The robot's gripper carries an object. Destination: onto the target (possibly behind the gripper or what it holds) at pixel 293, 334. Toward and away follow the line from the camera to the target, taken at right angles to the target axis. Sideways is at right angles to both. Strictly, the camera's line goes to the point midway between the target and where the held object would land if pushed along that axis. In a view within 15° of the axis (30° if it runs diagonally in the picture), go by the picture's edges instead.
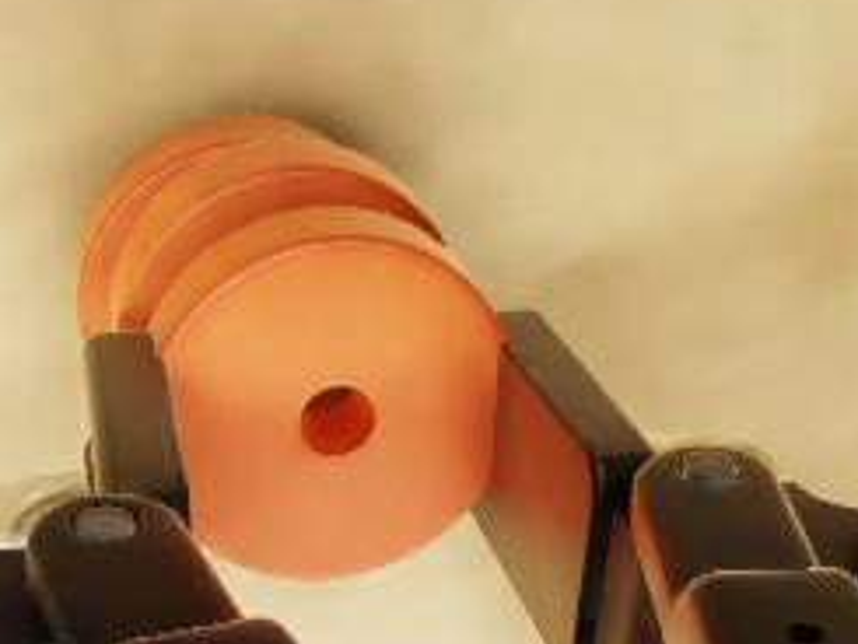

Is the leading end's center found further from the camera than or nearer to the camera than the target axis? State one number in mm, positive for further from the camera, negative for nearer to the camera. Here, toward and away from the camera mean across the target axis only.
+2.2
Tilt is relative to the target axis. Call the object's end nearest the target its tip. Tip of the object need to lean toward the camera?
Yes
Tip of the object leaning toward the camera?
No
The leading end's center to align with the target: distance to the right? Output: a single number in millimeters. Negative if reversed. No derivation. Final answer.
-0.5
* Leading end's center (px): (316, 375)
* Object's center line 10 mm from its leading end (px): (333, 418)
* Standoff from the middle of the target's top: 6.1 mm
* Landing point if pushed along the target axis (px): (305, 349)
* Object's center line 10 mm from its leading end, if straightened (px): (334, 422)
